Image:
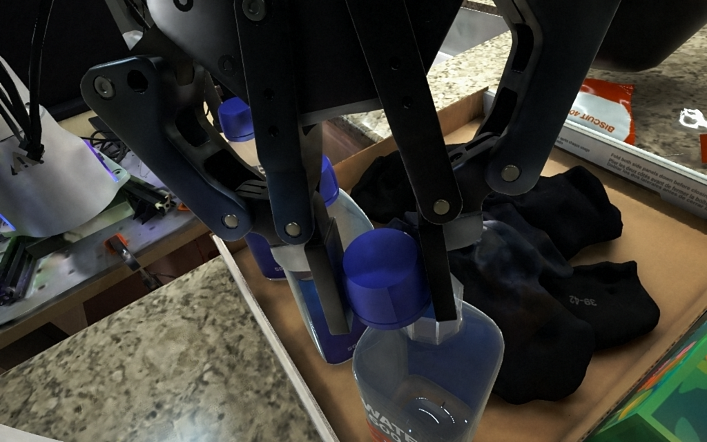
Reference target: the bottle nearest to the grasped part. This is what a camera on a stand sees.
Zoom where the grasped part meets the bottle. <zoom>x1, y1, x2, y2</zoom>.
<zoom>240, 170, 500, 430</zoom>
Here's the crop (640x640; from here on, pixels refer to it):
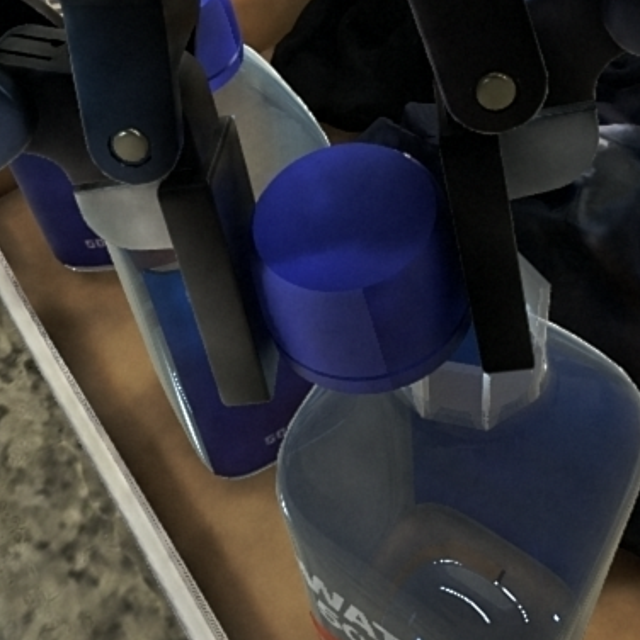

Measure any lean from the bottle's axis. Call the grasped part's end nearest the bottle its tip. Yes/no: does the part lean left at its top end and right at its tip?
yes

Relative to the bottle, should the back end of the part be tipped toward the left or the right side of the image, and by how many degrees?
Toward the right side, 5.7 degrees

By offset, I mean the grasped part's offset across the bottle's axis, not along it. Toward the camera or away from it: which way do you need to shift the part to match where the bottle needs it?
Away

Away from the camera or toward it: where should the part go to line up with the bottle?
Away from it

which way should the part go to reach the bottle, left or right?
right

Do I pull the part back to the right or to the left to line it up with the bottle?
right

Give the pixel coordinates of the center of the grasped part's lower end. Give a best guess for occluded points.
(369, 300)

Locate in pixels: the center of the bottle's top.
(465, 299)

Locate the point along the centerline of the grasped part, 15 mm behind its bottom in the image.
(351, 241)

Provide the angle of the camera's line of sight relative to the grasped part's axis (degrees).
34.0

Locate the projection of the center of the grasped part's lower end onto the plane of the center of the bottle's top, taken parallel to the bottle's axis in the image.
(372, 316)

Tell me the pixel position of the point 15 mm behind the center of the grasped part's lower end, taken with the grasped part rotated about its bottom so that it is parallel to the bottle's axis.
(362, 240)
